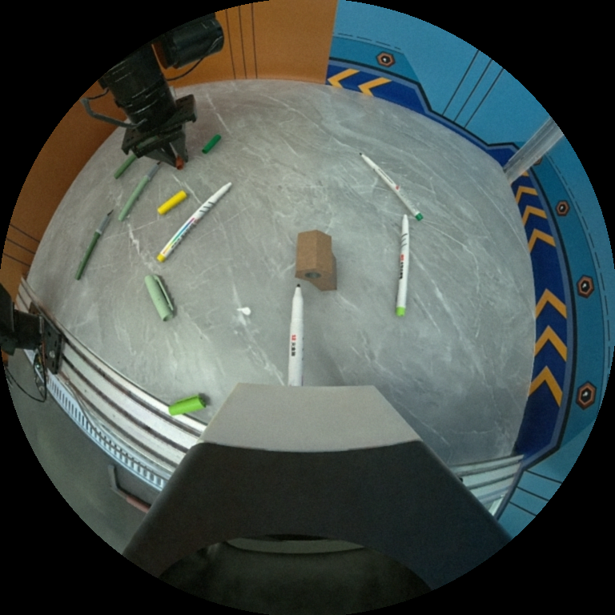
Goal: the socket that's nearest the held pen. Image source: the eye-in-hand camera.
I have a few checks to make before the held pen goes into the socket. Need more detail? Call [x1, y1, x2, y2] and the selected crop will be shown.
[220, 250, 320, 350]
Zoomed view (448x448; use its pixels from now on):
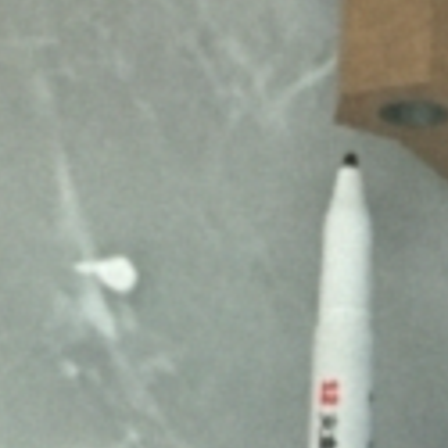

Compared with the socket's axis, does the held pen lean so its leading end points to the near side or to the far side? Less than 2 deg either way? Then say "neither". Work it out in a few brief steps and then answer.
If it were straight, the held pen would be seen about 72° from end-on
It's seen about 61° from end-on
Its rear end leans 72 - 61 = 11° to the near side, so its leading end points to the far side
Answer: far side
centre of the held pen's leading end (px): [350, 152]
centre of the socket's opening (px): [414, 114]
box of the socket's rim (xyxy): [382, 103, 446, 125]
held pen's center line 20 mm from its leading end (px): [346, 257]
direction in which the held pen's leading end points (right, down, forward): [0.02, -0.92, 0.38]
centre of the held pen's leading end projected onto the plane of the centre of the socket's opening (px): [352, 119]
